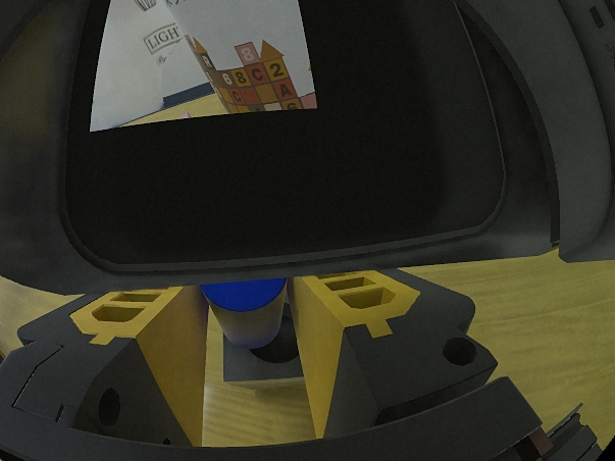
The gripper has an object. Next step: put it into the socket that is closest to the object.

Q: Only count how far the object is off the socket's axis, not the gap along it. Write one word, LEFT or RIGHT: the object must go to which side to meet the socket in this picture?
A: RIGHT

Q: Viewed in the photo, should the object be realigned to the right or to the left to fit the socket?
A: Right

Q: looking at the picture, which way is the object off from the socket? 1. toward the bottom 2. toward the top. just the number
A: 2

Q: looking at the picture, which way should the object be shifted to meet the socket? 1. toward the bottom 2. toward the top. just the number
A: 1
